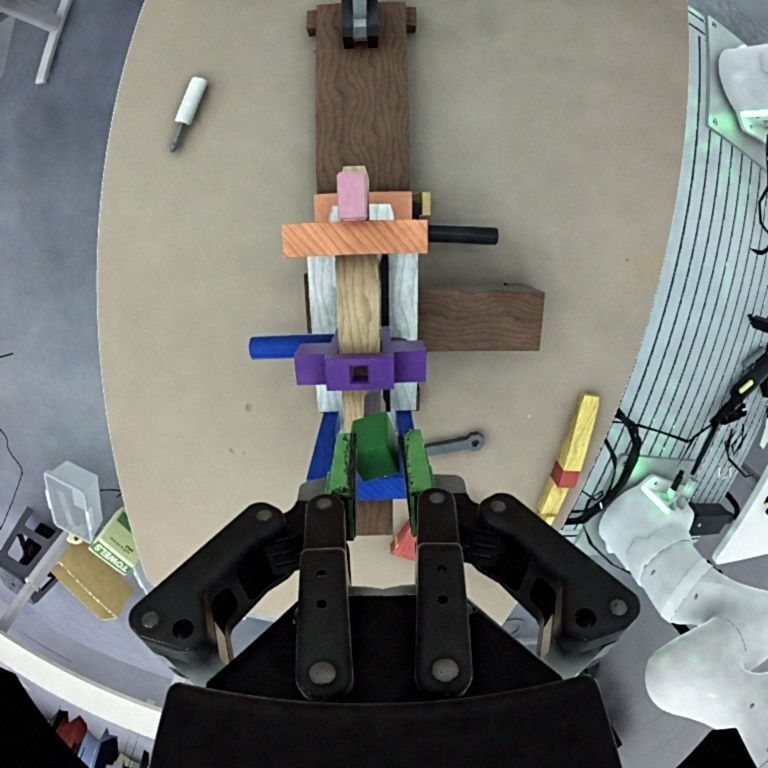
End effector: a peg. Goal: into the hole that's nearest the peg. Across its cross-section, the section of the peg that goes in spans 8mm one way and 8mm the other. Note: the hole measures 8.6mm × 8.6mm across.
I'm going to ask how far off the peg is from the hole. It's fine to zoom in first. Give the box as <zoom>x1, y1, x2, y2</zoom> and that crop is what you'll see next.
<zoom>320, 350, 420, 450</zoom>
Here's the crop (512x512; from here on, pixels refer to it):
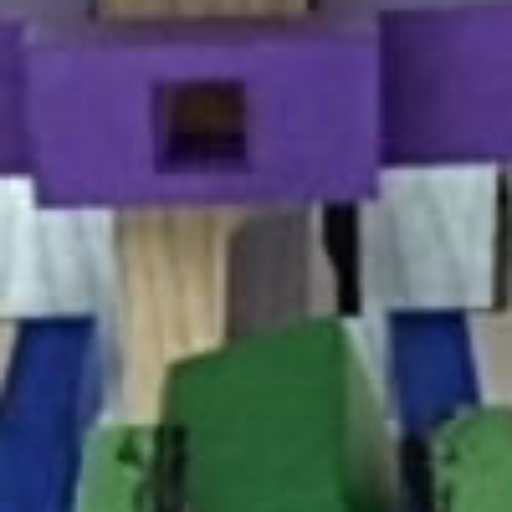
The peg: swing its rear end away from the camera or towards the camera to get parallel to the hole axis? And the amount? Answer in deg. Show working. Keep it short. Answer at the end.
If it were straight, the peg would be seen about 24° from end-on
It's seen about 31° from end-on
Its rear end leans 31 - 24 = 7° away from the camera, so its leading end points towards the camera
So: 7° towards
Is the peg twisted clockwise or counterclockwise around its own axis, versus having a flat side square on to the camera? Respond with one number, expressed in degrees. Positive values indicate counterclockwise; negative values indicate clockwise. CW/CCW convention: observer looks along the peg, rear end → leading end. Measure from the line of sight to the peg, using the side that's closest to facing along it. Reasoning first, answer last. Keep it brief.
Across its leading end, its midline runs from (252, 237) to (310, 219)
Square to the camera, that would run from (250, 228) to (312, 229)
So it's rolled about 21° counterclockwise
So: 21
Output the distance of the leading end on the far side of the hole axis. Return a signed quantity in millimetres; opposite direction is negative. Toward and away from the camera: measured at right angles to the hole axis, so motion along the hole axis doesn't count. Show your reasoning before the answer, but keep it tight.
Leading end at (281, 228), hole at (202, 125)
Gap along the axis ≈ 16.1 mm
Pushed straight in, it lands at (282, 165)
Its miss has a component of 34.8 px away from the camera
Scale that way ≈ 9.09 px/mm
Offset = 34.8 / 9.09 = 3.8 mm
So: 3.8
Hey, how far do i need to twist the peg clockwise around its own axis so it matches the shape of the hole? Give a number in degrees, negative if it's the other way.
19
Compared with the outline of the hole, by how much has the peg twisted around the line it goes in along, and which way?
Anticlockwise, 19°.
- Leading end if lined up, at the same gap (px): (195, 186)
